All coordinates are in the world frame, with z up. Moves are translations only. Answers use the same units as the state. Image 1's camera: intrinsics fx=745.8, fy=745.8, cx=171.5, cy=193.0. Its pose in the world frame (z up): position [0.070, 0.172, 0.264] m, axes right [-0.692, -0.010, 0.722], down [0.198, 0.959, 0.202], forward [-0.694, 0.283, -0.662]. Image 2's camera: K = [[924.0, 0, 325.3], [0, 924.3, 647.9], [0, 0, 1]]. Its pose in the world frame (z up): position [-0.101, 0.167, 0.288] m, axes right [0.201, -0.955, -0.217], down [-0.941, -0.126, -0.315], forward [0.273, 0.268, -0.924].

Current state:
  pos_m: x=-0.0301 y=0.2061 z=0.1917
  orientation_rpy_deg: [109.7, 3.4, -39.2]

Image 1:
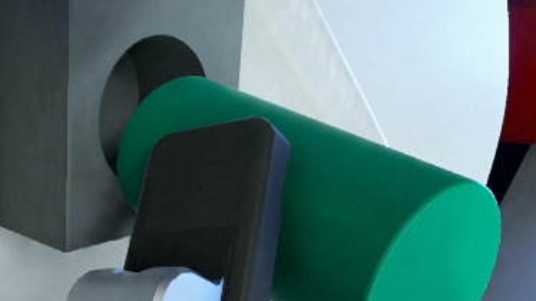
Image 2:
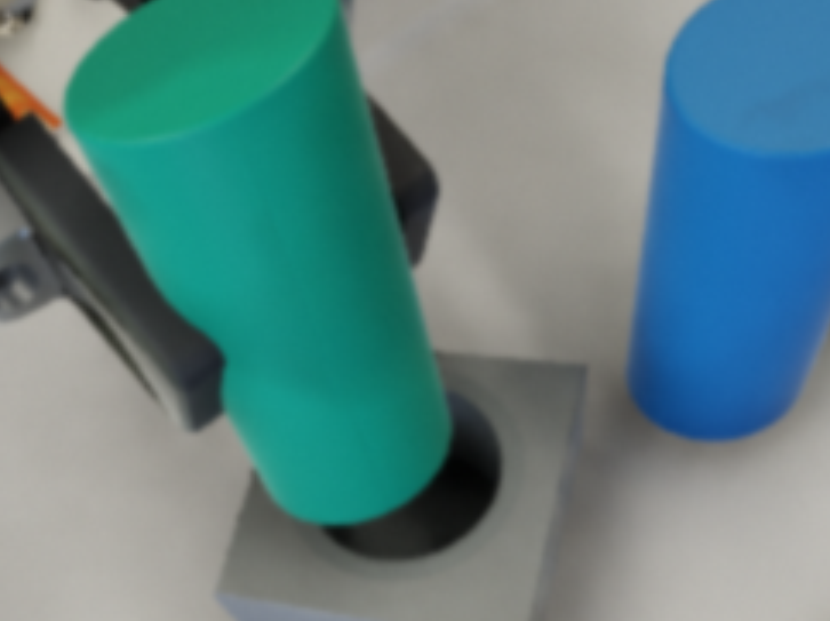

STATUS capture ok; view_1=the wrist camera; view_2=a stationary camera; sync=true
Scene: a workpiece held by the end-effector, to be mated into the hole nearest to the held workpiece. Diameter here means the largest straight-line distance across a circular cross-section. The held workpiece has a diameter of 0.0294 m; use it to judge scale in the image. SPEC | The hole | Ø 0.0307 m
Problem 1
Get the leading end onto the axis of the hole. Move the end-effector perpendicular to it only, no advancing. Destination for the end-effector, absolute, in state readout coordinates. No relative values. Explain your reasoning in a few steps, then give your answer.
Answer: Now at x=-0.0301 y=0.2061 z=0.1917
Move by x=0.0001 y=-0.0062 z=0.0000
x: -0.0301 + 0.0001 = -0.0300
y: 0.2061 - 0.0062 = 0.1999
z: 0.1917 + 0.0000 = 0.1917
Answer: x=-0.0300 y=0.1999 z=0.1917
